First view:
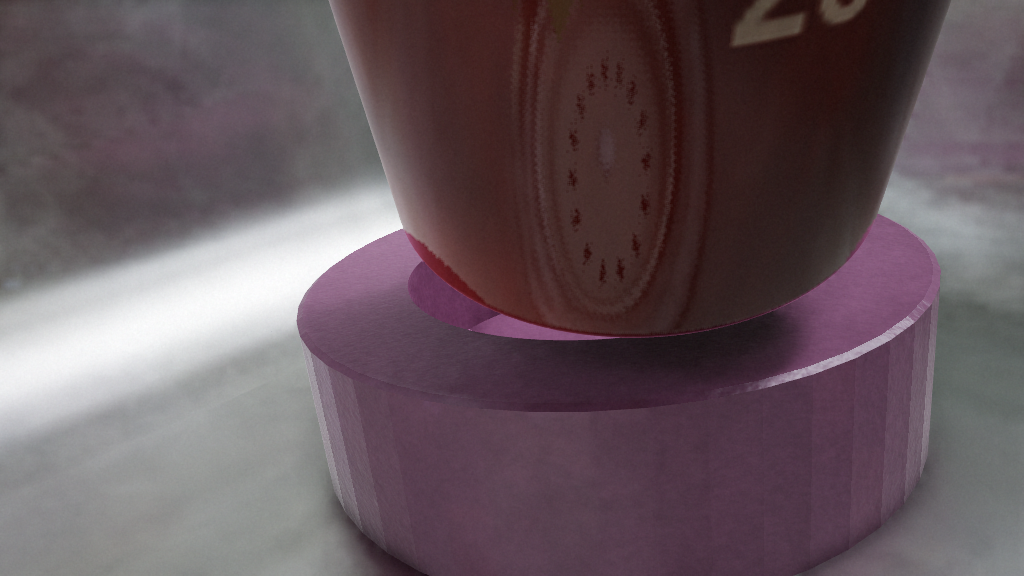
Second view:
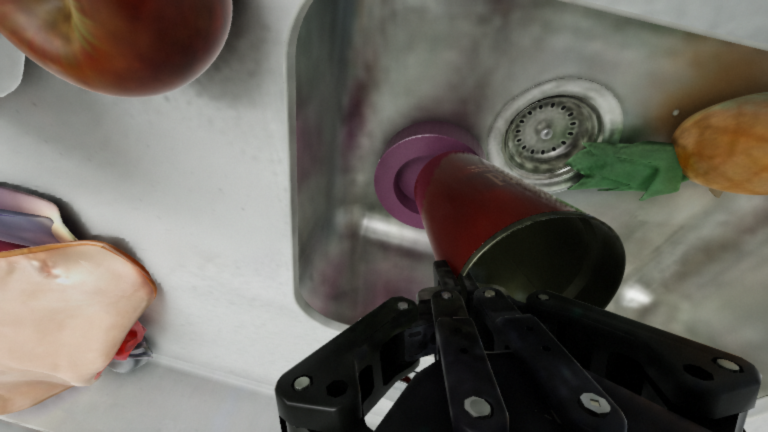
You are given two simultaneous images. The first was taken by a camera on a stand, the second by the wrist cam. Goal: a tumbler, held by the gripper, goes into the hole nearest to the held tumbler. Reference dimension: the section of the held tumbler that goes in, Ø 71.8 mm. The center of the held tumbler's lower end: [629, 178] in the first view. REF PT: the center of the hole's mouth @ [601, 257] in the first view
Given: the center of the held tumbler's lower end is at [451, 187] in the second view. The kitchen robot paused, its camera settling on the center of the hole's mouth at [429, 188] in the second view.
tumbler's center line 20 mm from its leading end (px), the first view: [628, 55]
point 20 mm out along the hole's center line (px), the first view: [593, 153]
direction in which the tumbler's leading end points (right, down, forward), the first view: [0.10, 0.73, 0.67]
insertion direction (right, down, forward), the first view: [0.11, 0.93, 0.35]
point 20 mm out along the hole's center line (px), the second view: [427, 199]
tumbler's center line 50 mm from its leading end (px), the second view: [471, 211]
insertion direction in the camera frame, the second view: [0.19, -0.63, 0.75]
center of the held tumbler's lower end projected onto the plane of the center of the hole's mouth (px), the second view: [451, 174]
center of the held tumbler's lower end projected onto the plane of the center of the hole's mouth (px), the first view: [637, 307]

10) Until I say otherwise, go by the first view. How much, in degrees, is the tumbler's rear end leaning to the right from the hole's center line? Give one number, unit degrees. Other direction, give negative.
2

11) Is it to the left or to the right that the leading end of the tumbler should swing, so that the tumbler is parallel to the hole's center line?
right

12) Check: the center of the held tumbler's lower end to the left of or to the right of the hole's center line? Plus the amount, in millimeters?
right, 6 mm

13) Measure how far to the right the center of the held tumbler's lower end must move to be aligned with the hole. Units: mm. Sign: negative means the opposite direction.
-6

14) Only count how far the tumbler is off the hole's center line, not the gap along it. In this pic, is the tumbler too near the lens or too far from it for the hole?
Too near

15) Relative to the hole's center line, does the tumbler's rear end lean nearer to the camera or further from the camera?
nearer

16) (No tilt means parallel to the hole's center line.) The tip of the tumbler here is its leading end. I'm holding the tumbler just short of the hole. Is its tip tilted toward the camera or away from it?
Away from the camera.

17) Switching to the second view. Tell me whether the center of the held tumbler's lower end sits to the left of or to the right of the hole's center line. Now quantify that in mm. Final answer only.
right, 20 mm

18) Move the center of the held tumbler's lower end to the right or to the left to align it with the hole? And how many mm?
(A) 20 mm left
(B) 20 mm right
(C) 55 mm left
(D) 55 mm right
A

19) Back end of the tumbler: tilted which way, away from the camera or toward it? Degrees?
Toward the camera, 13°

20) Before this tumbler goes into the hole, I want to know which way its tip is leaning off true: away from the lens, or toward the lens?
Away from the lens
